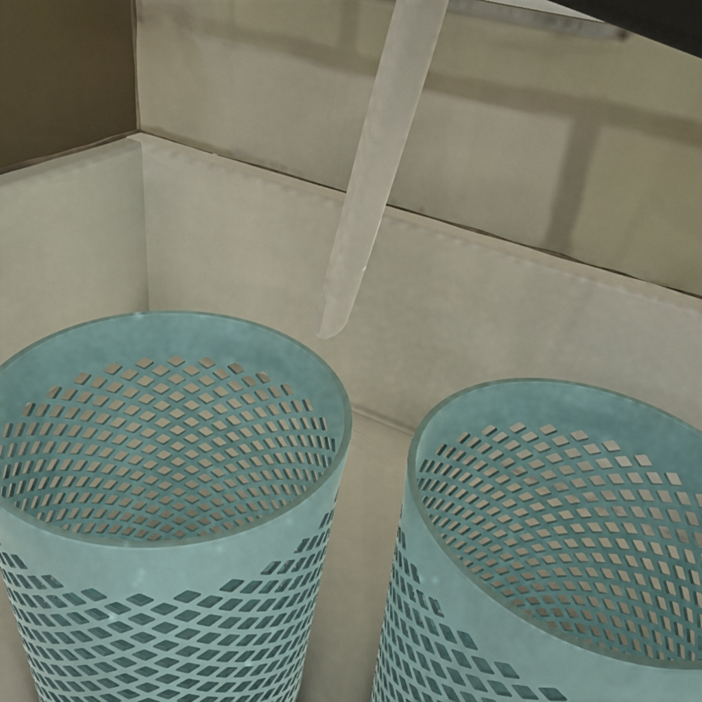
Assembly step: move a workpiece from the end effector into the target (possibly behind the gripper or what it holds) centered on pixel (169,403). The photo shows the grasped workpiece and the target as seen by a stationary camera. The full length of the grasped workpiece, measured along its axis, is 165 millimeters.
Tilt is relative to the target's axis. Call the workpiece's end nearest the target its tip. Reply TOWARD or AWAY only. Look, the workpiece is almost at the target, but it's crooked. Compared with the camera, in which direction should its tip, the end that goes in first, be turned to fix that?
TOWARD
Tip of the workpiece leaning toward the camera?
No
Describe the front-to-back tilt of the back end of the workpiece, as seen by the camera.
Leaning toward the camera
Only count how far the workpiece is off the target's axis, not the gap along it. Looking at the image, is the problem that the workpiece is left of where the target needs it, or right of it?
It's right of it.
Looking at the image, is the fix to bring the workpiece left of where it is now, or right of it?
The fix is to bring it left.
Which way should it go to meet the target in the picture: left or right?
Left
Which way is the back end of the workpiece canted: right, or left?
It's canted right.
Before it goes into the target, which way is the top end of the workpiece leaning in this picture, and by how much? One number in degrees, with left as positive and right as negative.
-8°
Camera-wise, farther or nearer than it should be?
Nearer
